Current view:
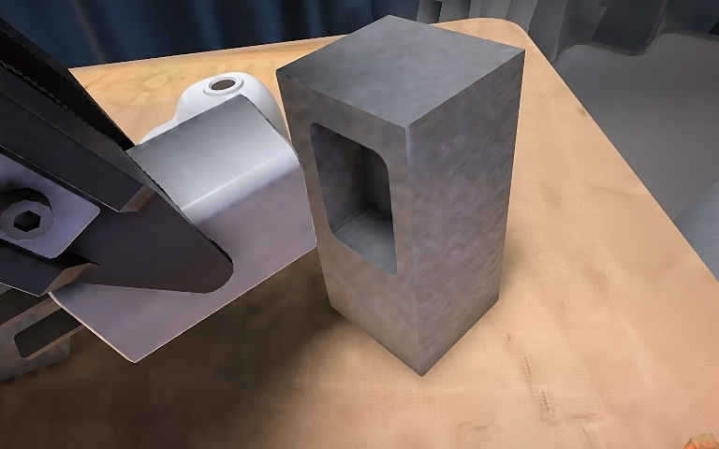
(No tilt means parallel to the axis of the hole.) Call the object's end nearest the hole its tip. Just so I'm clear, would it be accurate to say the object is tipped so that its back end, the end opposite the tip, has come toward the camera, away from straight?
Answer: No
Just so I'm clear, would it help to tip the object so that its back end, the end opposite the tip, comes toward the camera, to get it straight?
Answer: Yes
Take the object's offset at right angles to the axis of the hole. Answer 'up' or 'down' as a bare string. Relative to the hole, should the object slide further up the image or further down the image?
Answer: down
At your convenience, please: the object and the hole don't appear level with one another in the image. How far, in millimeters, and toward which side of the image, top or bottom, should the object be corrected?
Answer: Toward the bottom, 14.2 mm
